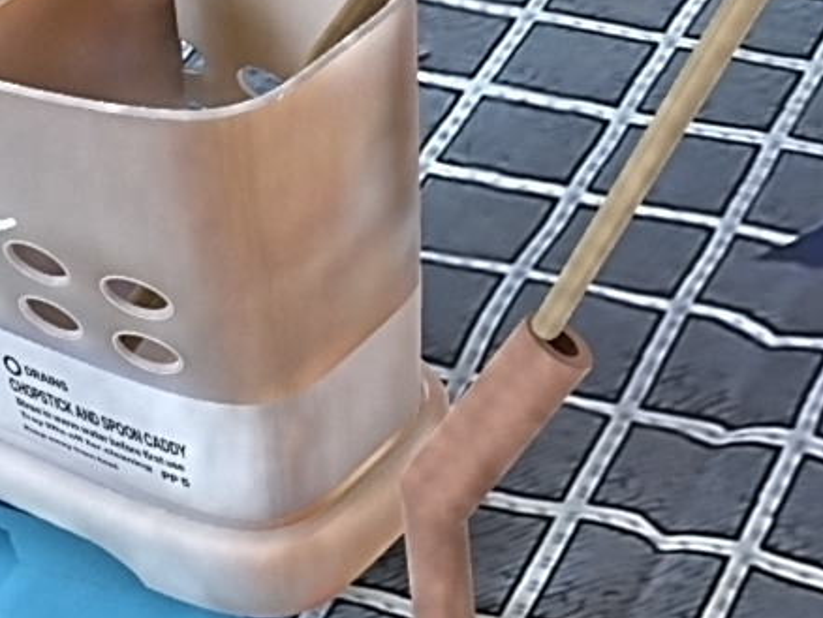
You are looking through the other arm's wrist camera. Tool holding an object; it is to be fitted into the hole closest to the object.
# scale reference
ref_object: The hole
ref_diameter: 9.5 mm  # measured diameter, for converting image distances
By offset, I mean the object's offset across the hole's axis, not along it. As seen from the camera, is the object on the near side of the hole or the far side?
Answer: near

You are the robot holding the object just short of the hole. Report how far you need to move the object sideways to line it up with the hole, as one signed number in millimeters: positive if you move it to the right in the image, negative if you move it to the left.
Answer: +4 mm

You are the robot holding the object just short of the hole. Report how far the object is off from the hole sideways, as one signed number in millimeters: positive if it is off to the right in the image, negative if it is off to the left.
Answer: -4 mm

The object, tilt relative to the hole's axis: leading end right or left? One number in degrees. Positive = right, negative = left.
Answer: 7

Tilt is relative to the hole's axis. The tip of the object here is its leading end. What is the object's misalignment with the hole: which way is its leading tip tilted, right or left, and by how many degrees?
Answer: Right, 7 degrees

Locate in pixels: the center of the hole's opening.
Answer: (559, 340)

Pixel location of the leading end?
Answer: (542, 332)

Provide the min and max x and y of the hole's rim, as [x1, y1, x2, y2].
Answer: [540, 324, 578, 357]

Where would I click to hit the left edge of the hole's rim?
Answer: (540, 325)

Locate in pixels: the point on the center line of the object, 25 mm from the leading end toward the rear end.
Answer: (602, 235)

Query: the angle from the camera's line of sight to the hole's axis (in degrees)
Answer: 65

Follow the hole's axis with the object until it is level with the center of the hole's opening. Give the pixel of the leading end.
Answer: (534, 342)
